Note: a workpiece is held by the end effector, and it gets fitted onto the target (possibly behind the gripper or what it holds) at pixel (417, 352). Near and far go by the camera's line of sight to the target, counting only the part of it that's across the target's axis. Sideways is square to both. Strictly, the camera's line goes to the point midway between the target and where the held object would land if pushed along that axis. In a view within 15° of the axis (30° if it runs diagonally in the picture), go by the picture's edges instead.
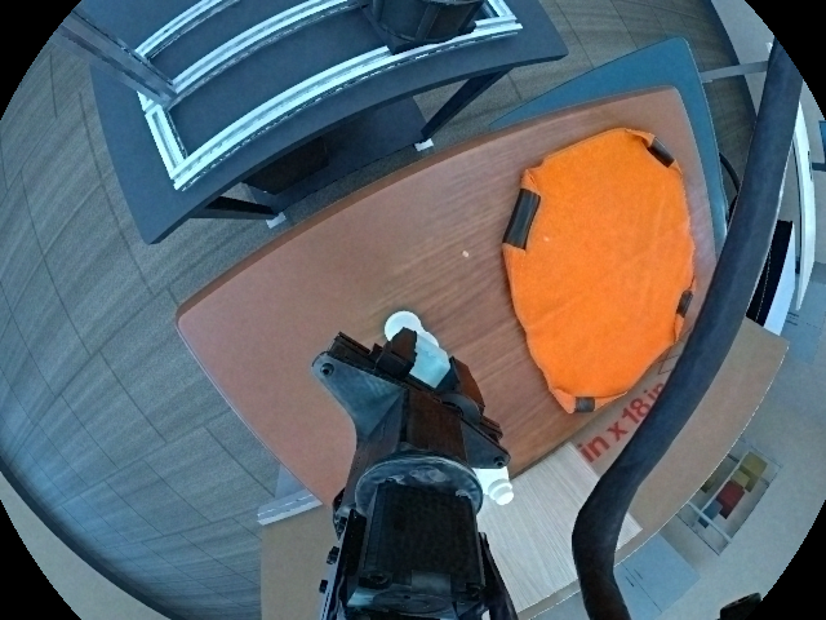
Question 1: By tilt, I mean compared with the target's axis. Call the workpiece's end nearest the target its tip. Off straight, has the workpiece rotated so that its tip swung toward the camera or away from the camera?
Away from the camera
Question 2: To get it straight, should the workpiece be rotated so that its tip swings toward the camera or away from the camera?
Toward the camera
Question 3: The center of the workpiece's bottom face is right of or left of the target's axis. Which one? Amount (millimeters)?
Left, 0.1 mm
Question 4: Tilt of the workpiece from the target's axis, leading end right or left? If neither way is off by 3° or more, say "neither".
Right
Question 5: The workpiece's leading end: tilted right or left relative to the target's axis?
Right
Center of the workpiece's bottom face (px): [419, 357]
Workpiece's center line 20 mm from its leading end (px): [420, 370]
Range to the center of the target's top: 20.1 cm
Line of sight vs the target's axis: 27.0°
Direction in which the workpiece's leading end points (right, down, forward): [-0.01, -0.22, 0.98]
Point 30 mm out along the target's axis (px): [429, 374]
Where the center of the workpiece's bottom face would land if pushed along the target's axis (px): [417, 353]
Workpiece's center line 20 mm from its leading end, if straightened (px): [428, 371]
